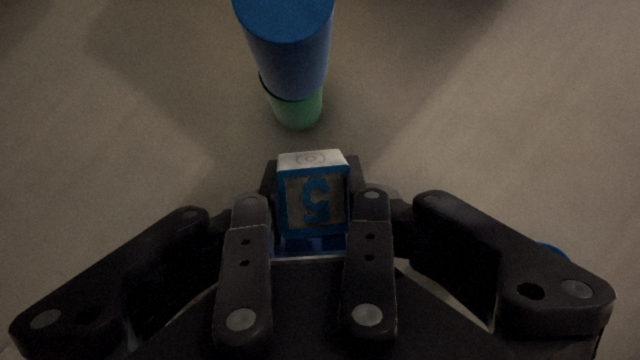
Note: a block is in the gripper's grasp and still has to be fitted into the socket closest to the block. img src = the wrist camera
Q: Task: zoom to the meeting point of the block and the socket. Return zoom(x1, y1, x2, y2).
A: zoom(230, 130, 400, 300)
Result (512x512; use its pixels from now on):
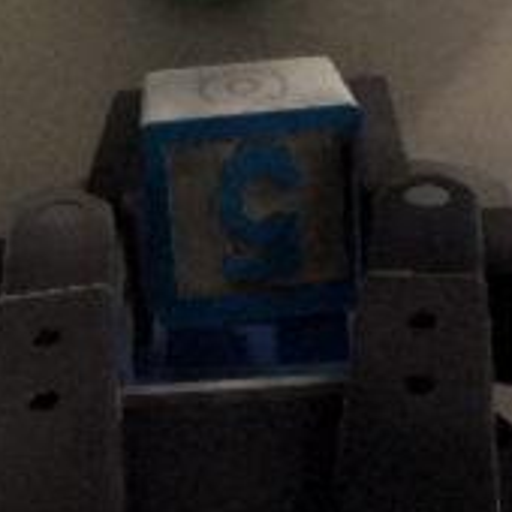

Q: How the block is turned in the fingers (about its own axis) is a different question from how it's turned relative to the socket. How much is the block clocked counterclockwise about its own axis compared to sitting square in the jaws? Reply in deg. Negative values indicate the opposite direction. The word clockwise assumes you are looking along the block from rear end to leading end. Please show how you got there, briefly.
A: Across its leading end, its midline runs from (160, 287) to (354, 267)
Square in the fingers, that would run from (160, 284) to (355, 271)
So it's rolled about 5° counterclockwise
So: 5

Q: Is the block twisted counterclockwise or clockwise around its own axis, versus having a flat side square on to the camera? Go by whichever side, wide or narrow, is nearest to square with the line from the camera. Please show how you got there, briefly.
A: Across its leading end, its midline runs from (160, 287) to (354, 267)
Square to the camera, that would run from (160, 286) to (354, 269)
So it's rolled about 2° counterclockwise
So: counterclockwise

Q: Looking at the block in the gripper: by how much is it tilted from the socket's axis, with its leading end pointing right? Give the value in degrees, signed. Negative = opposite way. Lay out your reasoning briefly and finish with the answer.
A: Leading end at (257, 277)
20 mm back along its center line: (246, 150)
If it were straight, that would be at (254, 162)
The difference has a component of 7.1 px left
At about 7.0 px/mm, that's 7.1 / 7.0 = 1.0 mm
Its rear end leans asin(1.0 / 20) = 3° that way, so its leading end points right
So: 3

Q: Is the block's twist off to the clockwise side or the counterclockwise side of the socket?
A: counterclockwise

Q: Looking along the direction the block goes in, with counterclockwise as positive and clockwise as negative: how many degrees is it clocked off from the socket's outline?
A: 4°

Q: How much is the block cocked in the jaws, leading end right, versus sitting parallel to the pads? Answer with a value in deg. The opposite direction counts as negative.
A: 1

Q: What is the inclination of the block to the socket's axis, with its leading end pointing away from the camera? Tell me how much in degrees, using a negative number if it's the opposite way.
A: -13

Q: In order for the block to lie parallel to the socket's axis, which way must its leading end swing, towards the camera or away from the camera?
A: away
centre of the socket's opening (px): (256, 297)
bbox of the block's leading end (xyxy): [159, 232, 370, 331]
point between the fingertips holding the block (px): (255, 141)
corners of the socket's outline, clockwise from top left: (161, 241), (348, 236), (366, 362), (147, 368)
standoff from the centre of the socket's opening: 5.6 mm
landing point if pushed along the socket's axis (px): (258, 307)
